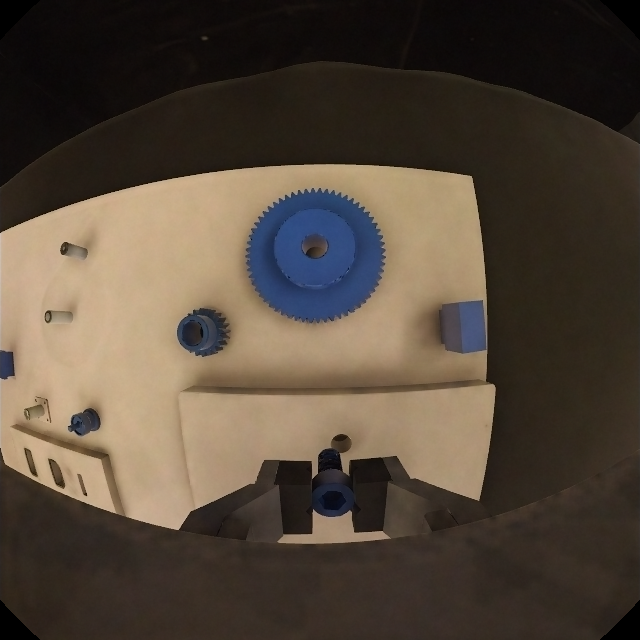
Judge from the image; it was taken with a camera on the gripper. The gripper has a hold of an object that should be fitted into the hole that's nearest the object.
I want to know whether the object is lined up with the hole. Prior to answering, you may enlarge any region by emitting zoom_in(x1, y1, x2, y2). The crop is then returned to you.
zoom_in(240, 370, 380, 510)
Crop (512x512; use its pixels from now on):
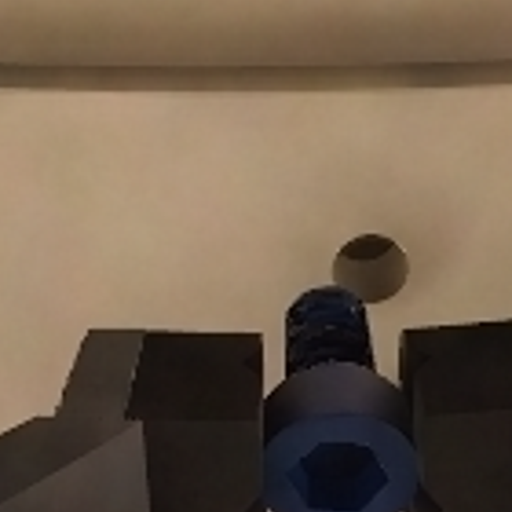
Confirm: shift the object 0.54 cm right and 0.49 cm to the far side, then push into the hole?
Yes. It's already straight, so go ahead.
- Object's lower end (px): (326, 319)
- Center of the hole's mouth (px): (370, 270)
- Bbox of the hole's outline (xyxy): [332, 236, 407, 303]
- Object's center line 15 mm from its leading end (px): (330, 394)
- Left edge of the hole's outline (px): (332, 274)
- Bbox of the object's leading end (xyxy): [285, 284, 367, 354]
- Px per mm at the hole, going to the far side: 7.4
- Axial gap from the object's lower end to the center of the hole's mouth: 2.22 cm
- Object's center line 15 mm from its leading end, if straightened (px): (331, 392)
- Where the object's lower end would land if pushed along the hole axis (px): (320, 239)
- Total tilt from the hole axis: 1 deg
